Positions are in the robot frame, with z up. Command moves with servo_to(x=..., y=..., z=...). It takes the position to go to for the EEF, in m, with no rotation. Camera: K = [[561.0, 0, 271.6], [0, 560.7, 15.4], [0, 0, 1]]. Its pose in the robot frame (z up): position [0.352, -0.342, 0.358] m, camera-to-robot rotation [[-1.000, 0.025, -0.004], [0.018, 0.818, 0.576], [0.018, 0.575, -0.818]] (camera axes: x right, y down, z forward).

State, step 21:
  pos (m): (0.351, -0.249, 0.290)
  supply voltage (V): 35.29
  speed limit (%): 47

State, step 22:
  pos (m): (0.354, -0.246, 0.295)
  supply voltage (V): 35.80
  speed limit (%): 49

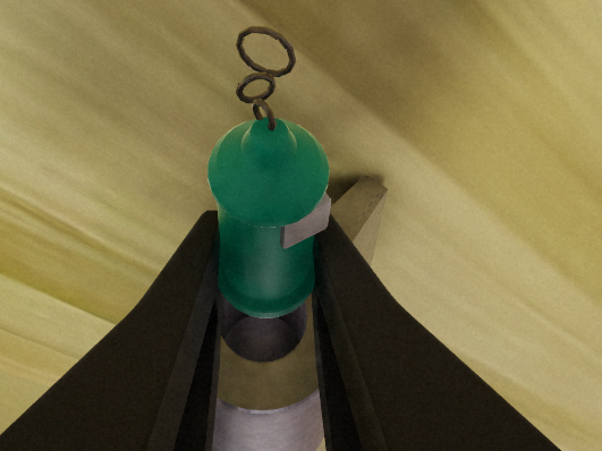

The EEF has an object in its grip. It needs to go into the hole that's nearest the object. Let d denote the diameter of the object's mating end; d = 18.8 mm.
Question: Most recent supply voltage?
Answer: 35.80 V
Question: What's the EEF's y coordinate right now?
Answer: -0.246 m
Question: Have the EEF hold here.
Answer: servo_to(x=0.354, y=-0.246, z=0.295)
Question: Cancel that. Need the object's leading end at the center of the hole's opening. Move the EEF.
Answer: servo_to(x=0.356, y=-0.211, z=0.286)
